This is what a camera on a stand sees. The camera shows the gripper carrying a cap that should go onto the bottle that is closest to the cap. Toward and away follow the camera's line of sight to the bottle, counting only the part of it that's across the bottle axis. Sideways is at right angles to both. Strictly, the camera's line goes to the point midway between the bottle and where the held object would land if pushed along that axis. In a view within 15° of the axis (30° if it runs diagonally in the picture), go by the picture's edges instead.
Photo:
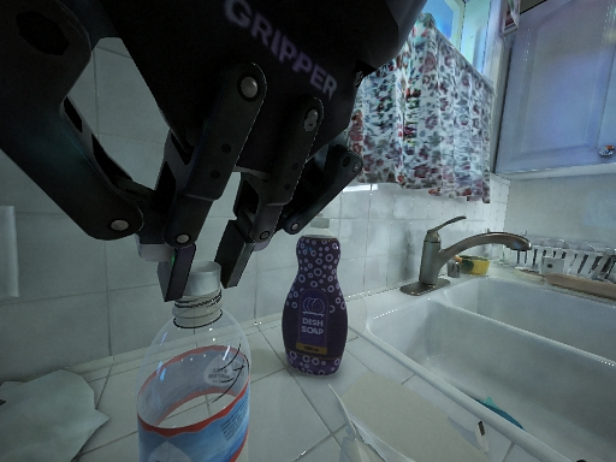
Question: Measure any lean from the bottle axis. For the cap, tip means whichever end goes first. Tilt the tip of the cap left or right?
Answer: Right
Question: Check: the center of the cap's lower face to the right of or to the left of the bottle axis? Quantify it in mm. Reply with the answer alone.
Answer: 1.3 mm left
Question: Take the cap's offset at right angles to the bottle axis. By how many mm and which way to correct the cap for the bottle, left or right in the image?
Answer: 1.3 mm right
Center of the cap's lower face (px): (196, 286)
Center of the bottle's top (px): (198, 289)
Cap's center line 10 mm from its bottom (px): (197, 270)
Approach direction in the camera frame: [-0.05, 0.99, 0.10]
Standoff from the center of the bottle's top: 3.0 mm
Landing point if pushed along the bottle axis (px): (196, 291)
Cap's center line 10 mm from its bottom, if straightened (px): (196, 270)
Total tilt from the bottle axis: 4.9 degrees
